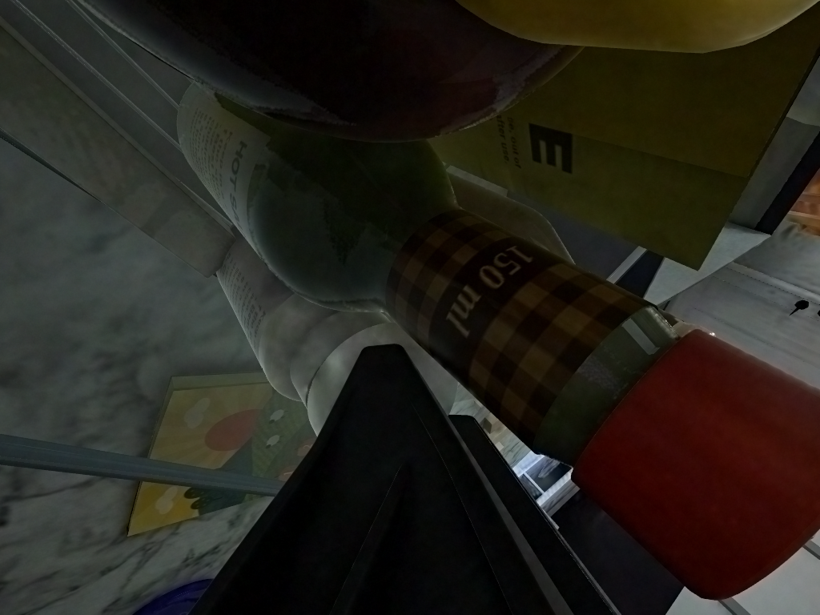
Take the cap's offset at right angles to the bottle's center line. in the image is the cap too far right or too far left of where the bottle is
too far right
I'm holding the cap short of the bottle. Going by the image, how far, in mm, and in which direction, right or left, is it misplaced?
2.0 mm, right
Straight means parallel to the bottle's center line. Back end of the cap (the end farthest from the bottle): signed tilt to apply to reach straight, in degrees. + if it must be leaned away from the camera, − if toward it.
9.4°
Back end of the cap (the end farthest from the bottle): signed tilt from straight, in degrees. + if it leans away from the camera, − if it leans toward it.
-9.4°
